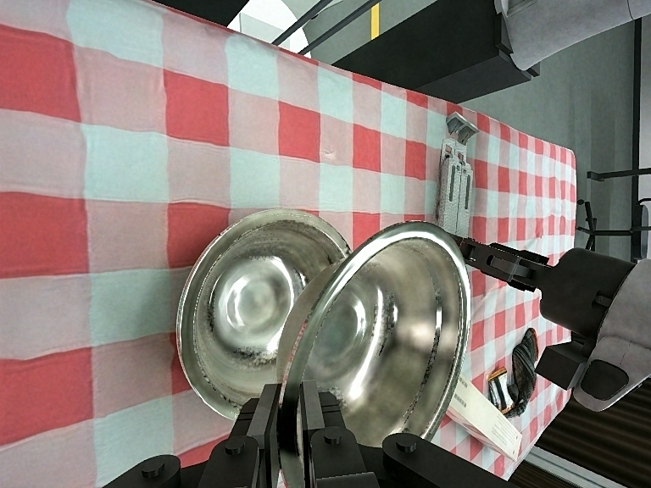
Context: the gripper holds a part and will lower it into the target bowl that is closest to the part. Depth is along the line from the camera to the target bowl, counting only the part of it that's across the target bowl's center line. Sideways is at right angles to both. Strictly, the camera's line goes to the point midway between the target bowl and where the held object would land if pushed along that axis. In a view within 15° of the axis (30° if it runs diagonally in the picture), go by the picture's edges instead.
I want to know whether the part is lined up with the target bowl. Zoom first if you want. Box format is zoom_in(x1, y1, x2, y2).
zoom_in(90, 138, 440, 488)
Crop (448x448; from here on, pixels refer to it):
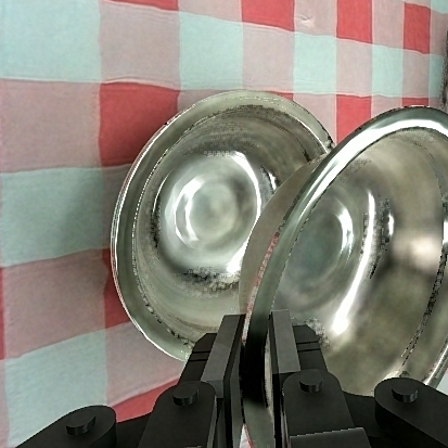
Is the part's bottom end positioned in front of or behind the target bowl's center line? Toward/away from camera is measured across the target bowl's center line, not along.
behind
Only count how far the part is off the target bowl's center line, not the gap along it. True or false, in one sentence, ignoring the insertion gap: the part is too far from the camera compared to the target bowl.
True, it is too far from the camera.
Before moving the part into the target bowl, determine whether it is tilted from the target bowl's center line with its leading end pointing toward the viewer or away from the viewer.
toward
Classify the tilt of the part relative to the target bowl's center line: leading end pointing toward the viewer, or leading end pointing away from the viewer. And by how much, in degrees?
5° toward
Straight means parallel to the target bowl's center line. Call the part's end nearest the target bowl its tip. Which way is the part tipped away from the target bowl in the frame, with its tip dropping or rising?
rising
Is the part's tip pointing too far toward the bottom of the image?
No
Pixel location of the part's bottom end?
(315, 250)
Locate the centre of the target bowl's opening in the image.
(254, 226)
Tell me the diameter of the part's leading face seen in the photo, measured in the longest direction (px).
171
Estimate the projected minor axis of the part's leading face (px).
110
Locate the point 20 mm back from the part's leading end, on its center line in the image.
(349, 267)
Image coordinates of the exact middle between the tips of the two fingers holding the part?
(256, 354)
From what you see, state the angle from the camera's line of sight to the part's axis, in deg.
50
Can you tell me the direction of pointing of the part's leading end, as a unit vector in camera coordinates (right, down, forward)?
[-0.66, -0.15, 0.73]
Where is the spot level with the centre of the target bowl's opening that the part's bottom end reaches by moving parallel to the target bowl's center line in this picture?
(263, 232)
